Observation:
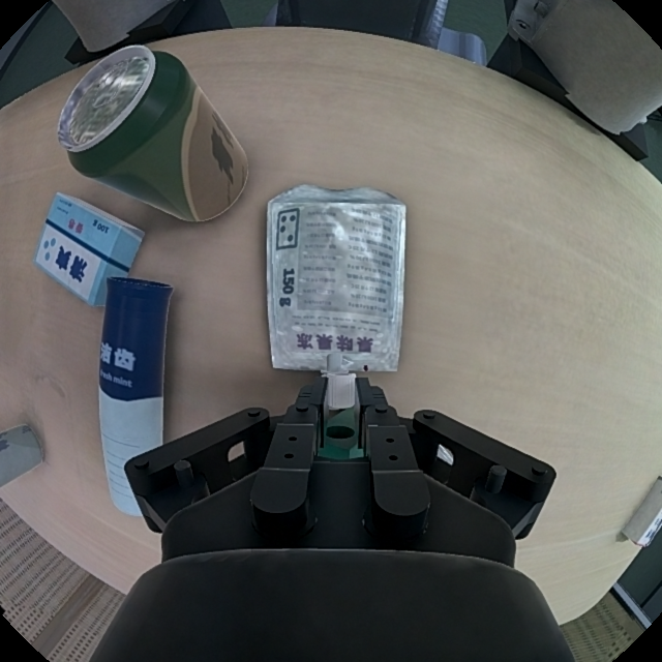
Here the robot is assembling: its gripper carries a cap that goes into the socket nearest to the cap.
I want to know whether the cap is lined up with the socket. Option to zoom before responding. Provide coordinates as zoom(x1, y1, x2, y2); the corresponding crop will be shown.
zoom(290, 340, 400, 450)
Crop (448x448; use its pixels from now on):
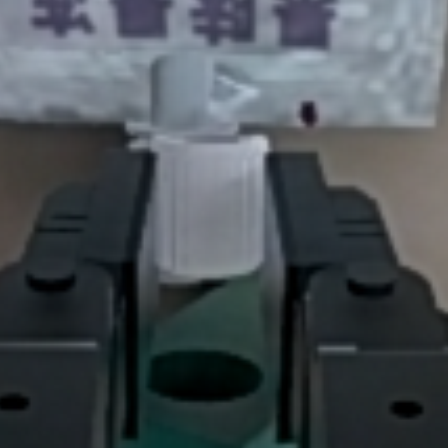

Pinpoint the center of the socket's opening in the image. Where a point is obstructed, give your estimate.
[201, 374]

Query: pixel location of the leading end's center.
[208, 269]

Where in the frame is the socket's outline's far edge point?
[202, 348]

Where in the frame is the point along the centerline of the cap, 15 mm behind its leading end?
[209, 154]

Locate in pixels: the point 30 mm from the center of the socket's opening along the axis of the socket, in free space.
[209, 153]

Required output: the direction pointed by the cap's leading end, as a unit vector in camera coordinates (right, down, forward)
[-0.01, 1.00, -0.06]

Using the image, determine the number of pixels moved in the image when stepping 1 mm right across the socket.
7.7

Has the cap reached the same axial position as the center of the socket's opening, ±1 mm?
No

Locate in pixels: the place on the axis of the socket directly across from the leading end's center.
[205, 279]

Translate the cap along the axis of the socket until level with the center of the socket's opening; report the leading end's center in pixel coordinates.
[204, 363]

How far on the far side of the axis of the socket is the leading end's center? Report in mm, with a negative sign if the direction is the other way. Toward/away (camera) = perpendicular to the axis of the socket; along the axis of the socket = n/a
4

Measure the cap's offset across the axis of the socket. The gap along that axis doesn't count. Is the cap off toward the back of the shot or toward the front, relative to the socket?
Toward the back

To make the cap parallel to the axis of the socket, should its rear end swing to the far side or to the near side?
Near side
